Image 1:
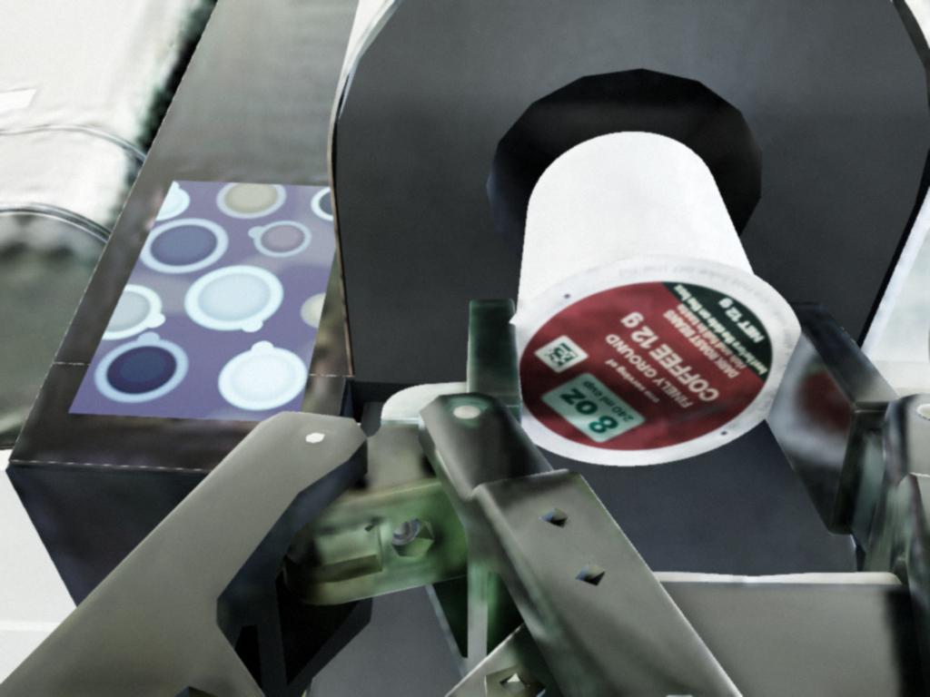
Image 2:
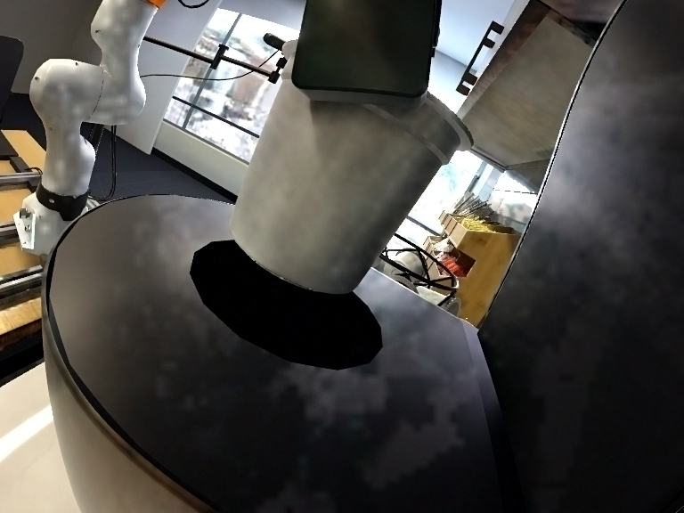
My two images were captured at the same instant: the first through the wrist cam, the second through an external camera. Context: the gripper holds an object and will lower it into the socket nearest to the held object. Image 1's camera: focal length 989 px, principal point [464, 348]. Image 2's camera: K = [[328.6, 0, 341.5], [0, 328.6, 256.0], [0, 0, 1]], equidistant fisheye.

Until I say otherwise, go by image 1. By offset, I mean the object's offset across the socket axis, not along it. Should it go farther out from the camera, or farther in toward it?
Farther out from the camera, 4.1 mm.

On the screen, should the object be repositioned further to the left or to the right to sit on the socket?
It should be repositioned further to the right.

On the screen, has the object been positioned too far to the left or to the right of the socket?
It has been positioned too far to the left.
